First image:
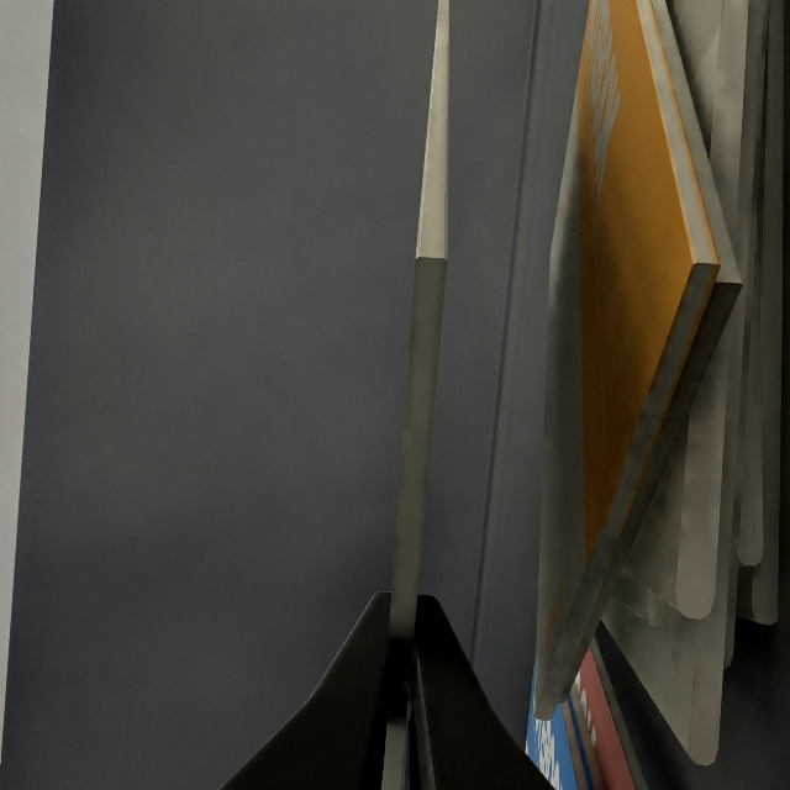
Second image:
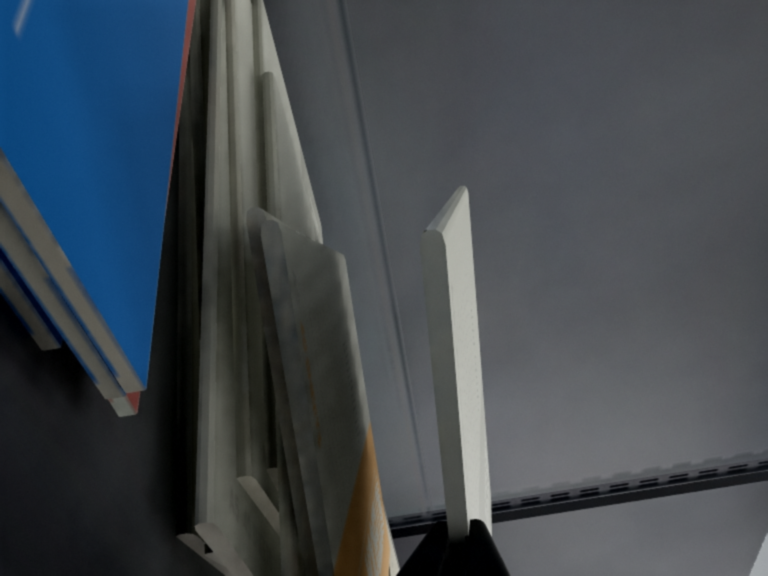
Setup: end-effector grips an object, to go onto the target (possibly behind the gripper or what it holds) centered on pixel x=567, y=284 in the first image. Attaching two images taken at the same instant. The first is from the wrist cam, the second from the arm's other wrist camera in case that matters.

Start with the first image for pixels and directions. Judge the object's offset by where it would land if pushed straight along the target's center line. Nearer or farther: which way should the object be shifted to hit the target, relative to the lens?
Farther
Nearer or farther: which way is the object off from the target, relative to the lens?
Nearer
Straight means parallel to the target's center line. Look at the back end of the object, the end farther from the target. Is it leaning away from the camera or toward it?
Toward it
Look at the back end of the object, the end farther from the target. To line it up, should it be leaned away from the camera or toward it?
Away
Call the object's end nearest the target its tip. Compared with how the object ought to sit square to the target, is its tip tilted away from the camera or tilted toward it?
Away from the camera
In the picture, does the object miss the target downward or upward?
It misses downward in the picture.
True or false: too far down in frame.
True
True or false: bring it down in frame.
False
